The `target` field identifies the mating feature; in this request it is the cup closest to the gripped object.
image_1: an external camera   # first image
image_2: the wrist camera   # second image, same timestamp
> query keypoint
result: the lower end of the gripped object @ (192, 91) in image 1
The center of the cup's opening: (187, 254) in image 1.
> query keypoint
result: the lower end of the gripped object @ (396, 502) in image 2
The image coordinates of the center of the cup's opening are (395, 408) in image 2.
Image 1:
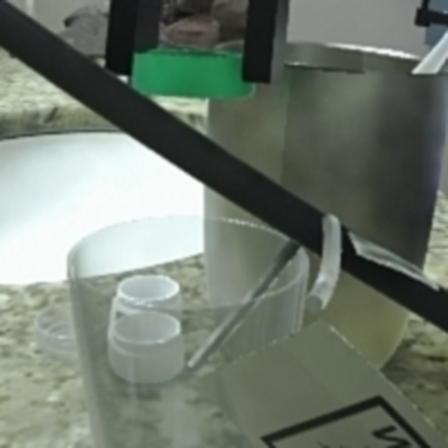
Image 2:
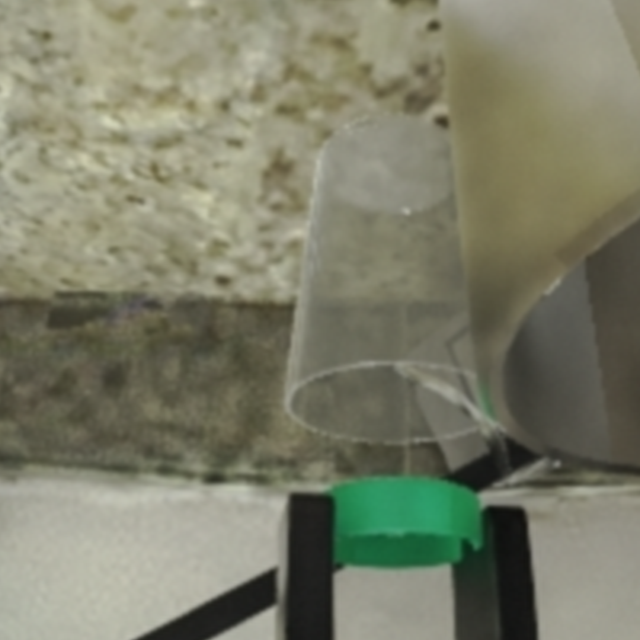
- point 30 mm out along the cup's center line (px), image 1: (192, 116)
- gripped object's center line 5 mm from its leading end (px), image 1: (194, 71)
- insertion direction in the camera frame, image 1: [-0.13, 0.91, 0.40]
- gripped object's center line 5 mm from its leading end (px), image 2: (396, 528)
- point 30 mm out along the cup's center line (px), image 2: (395, 533)
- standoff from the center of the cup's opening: 30.0 mm
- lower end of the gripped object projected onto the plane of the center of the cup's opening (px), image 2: (396, 352)
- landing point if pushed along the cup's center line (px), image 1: (187, 209)
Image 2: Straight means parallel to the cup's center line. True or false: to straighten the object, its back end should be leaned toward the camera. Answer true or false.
false
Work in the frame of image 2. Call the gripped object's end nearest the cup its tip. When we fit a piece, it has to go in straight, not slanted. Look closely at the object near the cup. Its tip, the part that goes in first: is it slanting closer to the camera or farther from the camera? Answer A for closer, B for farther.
B
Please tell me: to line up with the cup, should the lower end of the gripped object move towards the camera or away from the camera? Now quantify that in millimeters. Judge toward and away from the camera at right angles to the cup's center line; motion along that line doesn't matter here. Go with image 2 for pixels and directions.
away, 31.0 mm
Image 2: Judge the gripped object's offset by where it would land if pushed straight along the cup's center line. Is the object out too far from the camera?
No
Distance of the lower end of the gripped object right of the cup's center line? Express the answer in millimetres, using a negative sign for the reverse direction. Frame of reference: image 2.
0.2
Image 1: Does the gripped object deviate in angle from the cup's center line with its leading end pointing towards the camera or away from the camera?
towards
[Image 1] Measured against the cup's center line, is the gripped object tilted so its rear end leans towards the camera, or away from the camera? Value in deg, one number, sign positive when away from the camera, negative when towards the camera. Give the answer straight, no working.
4
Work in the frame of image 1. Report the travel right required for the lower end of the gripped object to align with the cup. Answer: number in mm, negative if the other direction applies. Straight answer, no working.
0.3
